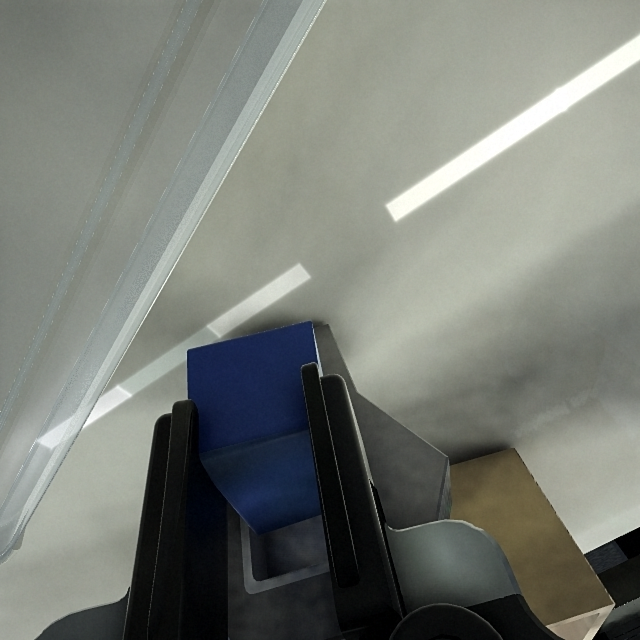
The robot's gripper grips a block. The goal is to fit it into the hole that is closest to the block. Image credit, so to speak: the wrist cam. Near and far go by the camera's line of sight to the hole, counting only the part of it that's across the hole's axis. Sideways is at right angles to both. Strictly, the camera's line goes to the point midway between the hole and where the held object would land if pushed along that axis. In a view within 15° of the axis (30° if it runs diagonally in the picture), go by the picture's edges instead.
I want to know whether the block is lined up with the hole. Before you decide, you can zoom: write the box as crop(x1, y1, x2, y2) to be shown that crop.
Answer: crop(90, 270, 460, 640)
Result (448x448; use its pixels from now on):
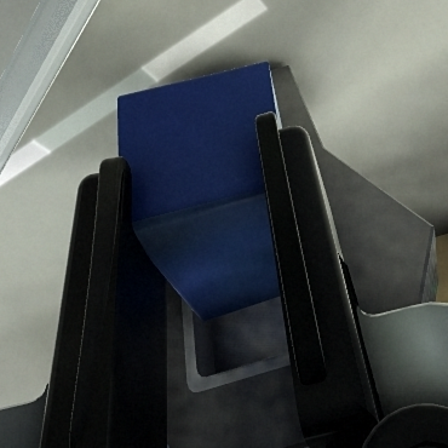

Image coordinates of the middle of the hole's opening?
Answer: (261, 275)

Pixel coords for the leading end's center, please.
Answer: (250, 241)

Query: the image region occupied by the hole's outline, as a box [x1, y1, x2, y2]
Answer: [186, 192, 339, 373]

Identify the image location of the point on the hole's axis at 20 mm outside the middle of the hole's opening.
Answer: (231, 207)

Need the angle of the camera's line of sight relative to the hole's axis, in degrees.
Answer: 31°

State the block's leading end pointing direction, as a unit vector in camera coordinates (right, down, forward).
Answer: [0.22, 0.73, 0.65]

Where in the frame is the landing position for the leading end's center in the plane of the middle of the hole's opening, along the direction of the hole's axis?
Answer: (254, 249)

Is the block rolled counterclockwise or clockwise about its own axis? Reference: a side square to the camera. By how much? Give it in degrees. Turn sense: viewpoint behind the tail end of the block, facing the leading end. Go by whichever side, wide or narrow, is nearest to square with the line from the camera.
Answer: clockwise, 12°

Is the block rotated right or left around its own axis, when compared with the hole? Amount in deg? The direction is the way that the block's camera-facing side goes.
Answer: right, 1°

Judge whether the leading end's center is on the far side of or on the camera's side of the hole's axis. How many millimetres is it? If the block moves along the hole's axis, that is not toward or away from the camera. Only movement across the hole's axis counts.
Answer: far side, 5.1 mm

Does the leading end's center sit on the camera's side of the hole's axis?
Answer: no

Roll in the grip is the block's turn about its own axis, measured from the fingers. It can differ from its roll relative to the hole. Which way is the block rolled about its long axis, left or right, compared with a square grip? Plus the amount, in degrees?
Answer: right, 4°

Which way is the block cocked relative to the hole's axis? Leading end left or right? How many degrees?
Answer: right, 1°
